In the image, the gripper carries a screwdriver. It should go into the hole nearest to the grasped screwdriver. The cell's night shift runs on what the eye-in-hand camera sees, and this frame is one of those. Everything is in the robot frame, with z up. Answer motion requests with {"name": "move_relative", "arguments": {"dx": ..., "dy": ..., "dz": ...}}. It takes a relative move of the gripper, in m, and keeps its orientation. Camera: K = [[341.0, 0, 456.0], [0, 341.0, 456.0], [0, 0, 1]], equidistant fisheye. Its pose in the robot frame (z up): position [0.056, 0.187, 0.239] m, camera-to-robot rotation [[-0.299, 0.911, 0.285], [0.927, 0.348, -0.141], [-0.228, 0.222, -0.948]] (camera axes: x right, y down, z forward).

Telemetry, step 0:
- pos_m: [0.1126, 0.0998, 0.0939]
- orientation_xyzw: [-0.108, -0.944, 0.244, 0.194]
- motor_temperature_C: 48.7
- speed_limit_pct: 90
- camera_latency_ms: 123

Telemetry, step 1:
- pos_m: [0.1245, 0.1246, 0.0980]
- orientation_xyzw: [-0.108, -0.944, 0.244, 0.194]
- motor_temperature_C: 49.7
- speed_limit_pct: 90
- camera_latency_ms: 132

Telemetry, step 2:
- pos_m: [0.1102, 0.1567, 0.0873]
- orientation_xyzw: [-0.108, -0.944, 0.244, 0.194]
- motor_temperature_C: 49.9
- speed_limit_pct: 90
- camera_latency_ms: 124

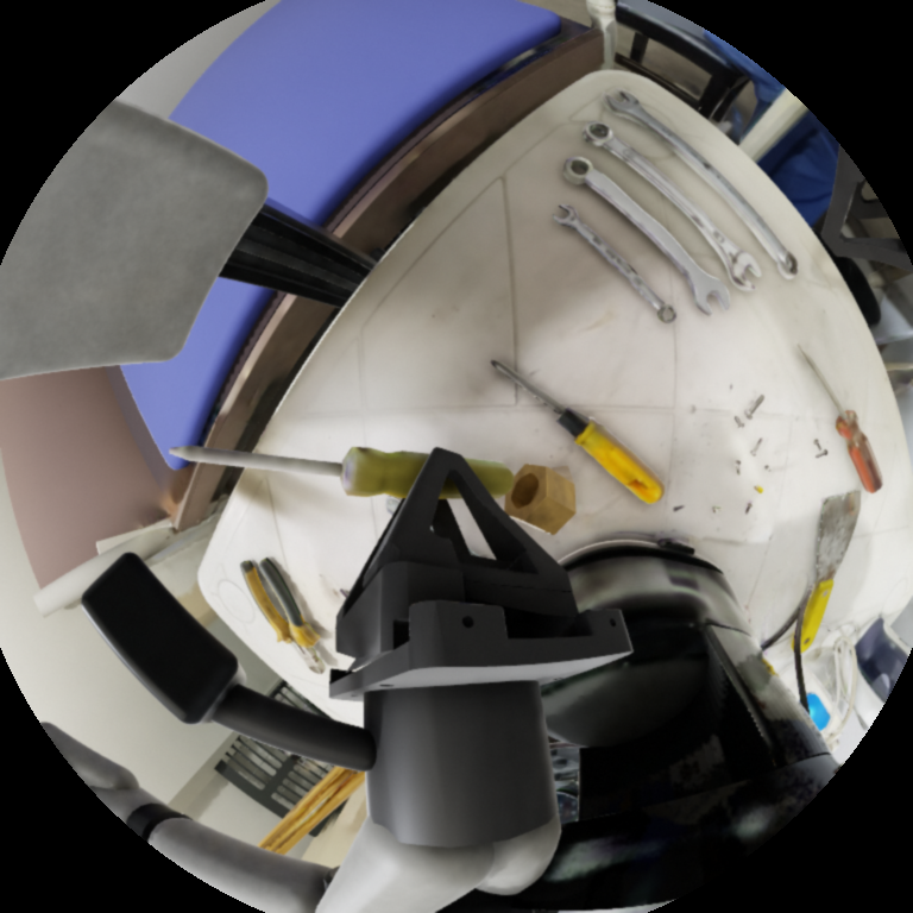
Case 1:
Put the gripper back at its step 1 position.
{"name": "move_relative", "arguments": {"dx": 0.0143, "dy": -0.0321, "dz": 0.0107}}

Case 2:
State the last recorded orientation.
[-0.108, -0.944, 0.244, 0.194]

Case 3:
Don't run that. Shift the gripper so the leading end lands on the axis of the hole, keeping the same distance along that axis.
{"name": "move_relative", "arguments": {"dx": 0.0000, "dy": 0.0000, "dz": 0.0001}}
